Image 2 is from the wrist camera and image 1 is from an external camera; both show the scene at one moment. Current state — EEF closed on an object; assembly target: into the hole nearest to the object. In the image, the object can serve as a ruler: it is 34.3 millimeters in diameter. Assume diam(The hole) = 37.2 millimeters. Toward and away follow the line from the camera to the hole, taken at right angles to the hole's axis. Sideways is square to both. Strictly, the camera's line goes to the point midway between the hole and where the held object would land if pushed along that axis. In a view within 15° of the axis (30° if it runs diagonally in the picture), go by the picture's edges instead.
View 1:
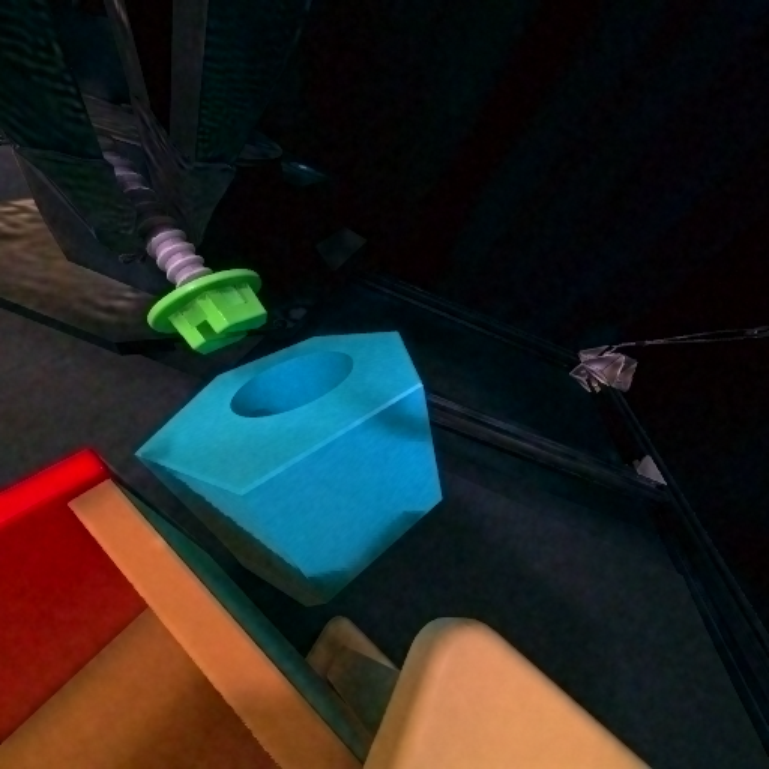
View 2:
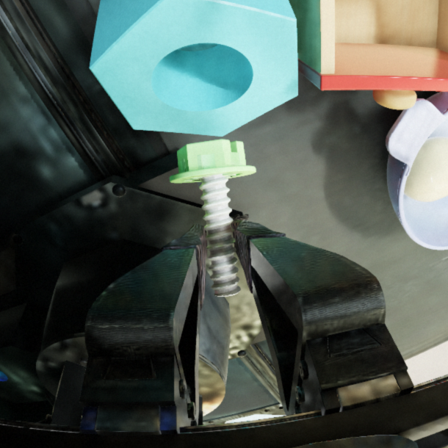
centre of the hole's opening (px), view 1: (294, 378)
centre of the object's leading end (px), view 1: (234, 334)
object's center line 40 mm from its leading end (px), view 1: (146, 215)
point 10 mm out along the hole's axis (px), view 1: (280, 348)
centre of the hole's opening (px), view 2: (202, 80)
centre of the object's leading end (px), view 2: (209, 145)
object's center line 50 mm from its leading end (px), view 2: (223, 270)
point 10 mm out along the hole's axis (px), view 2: (205, 101)
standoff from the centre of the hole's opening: 14 mm
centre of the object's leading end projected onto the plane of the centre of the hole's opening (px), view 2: (206, 117)
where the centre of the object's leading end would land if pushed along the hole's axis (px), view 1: (254, 371)

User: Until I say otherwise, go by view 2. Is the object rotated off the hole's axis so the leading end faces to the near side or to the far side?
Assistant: near side

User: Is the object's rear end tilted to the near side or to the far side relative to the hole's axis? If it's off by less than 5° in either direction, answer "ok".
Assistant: far side

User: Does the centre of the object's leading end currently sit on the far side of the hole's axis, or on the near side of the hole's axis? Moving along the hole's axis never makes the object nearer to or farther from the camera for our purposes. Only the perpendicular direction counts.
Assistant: far side

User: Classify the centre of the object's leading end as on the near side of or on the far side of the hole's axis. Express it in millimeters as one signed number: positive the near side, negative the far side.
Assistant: -24

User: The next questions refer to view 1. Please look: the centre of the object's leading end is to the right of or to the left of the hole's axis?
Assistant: left

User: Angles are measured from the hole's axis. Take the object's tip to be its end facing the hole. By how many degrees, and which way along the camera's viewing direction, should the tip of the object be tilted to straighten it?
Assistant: 20° away from the camera

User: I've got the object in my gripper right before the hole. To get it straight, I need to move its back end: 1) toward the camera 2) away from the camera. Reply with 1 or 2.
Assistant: 1
